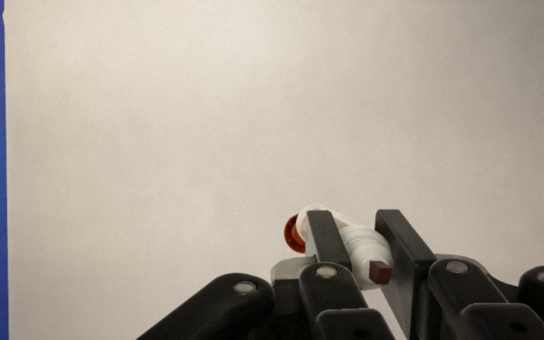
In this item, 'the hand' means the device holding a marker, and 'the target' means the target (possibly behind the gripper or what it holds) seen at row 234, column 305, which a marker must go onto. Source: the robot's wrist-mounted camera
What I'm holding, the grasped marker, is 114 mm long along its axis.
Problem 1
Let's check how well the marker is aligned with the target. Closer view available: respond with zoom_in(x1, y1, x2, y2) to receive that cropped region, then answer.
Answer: zoom_in(260, 180, 360, 280)
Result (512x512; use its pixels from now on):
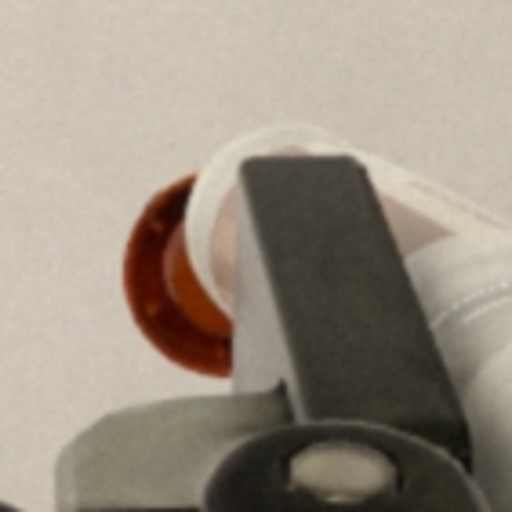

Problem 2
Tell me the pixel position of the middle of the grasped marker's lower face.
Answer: (288, 227)

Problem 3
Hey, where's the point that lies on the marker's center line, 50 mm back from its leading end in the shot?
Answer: (393, 308)

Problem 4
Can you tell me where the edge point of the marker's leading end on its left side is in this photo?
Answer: (184, 227)

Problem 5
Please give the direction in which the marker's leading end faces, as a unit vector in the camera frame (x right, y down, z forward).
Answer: [-0.06, -0.01, 1.00]

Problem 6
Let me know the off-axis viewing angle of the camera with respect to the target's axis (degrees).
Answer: 6.9 deg

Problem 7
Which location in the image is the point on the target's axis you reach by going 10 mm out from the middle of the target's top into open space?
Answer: (238, 292)

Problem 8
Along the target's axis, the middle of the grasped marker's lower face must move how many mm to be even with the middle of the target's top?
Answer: Unclear when looking along the axis: about 0 to 10 mm. A look from the side would settle it.

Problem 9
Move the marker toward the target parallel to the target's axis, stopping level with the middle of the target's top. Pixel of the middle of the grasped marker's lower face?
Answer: (286, 224)

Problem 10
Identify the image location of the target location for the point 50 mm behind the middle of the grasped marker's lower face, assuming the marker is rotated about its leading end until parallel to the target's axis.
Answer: (343, 293)

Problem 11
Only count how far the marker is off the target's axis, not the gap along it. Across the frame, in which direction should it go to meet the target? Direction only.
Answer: left

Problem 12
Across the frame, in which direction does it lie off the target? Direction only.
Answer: right

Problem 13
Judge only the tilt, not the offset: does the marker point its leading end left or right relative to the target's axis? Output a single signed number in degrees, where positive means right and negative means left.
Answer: -3.8

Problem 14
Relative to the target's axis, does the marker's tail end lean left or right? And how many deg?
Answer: Right, 3.8 deg

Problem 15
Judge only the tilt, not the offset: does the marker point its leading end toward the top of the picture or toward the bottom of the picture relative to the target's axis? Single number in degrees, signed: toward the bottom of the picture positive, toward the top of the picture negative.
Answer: -1.1

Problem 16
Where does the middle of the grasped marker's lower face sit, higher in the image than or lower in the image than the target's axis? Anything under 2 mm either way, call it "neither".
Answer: Higher
